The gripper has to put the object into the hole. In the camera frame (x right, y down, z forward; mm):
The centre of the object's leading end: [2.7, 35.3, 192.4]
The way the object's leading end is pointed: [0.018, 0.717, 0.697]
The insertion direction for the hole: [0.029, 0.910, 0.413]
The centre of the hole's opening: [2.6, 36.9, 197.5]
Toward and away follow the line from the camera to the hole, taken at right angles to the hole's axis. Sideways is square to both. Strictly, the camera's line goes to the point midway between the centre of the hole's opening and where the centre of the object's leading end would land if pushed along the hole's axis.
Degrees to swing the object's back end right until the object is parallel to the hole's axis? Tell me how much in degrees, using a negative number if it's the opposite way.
0

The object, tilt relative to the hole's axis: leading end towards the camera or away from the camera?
Away

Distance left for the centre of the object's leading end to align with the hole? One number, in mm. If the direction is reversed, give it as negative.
0

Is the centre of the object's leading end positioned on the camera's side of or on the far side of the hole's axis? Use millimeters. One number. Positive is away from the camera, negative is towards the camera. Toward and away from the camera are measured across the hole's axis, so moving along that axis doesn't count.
-4
